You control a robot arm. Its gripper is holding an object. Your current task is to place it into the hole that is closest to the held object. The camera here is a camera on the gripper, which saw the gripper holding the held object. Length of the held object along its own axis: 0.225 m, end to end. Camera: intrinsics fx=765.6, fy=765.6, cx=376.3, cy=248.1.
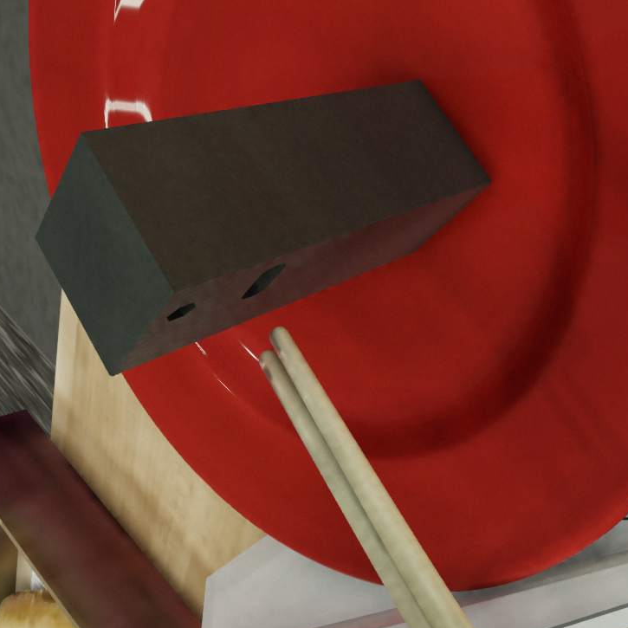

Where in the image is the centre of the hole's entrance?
[263, 281]

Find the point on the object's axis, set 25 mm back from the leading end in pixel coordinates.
[333, 449]

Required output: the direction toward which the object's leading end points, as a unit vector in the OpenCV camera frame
[-0.52, -0.68, 0.51]

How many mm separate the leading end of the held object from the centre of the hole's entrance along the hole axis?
11.2 mm

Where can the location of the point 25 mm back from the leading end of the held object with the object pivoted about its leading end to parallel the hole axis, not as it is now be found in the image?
[338, 456]

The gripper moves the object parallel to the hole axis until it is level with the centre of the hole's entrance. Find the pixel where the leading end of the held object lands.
[241, 294]

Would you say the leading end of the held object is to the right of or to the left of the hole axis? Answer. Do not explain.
Left

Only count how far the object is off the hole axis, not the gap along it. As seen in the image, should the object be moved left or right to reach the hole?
Right

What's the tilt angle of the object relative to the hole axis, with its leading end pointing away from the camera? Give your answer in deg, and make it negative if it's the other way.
20
